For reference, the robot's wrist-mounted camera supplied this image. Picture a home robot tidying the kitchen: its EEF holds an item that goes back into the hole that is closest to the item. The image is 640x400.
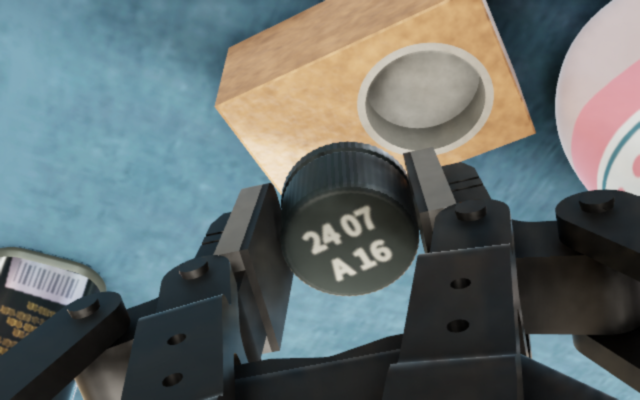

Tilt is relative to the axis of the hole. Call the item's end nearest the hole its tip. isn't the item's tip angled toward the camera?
no
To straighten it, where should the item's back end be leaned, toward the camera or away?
It should be leaned away from the camera.
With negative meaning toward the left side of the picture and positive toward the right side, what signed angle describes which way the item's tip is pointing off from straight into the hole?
-3°
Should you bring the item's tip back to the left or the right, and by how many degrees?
The right, 3°
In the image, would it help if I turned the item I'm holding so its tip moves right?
Yes
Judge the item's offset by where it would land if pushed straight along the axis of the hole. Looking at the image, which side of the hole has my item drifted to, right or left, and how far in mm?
Left, 21.8 mm
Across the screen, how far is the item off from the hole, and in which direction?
21.8 mm to the left
